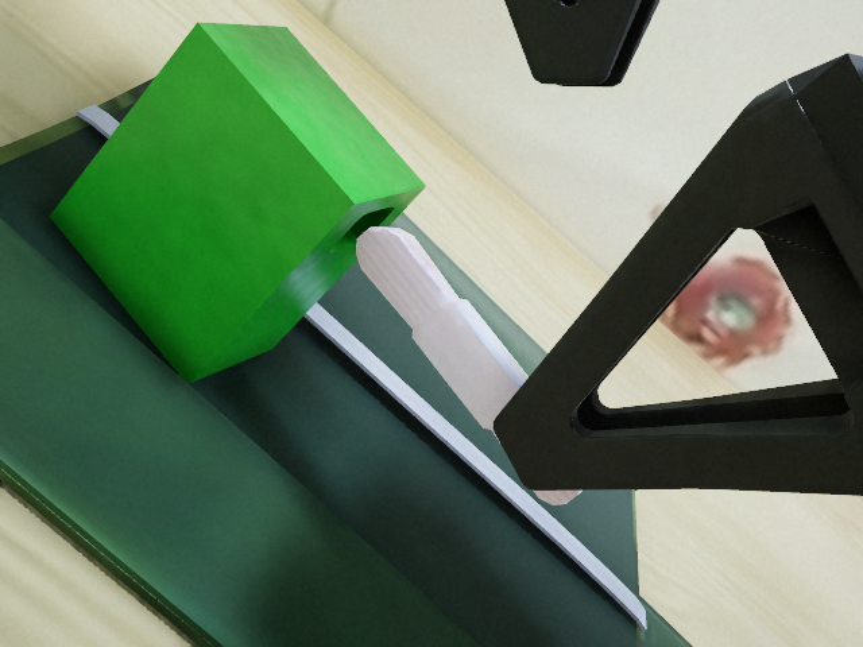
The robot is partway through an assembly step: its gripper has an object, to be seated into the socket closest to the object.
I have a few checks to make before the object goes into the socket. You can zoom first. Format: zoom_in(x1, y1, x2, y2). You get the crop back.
zoom_in(200, 170, 550, 520)
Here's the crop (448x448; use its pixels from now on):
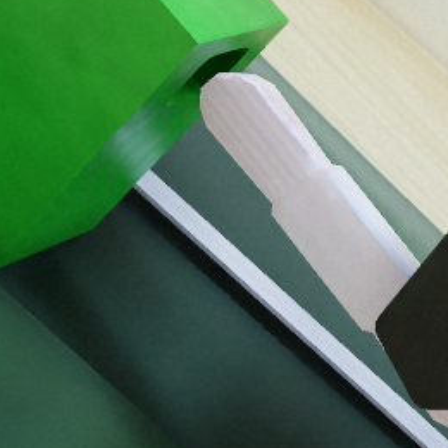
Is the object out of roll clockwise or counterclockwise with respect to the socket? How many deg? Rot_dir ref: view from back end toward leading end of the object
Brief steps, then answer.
Across its leading end, its midline runs from (204, 96) to (239, 66)
Matched to the socket, that would run from (206, 96) to (237, 66)
So it's rolled about 13° clockwise
=> 13° clockwise
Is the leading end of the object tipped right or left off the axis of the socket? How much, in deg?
3° right
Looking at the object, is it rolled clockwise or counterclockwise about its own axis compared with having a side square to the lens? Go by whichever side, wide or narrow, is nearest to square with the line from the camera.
counterclockwise
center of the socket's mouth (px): (208, 76)
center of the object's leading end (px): (221, 81)
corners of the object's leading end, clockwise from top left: (190, 96), (226, 64), (251, 67), (217, 97)
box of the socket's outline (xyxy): [160, 45, 254, 108]
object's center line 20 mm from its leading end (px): (302, 184)
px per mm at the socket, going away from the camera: 1.5
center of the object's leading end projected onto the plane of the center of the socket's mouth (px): (211, 69)
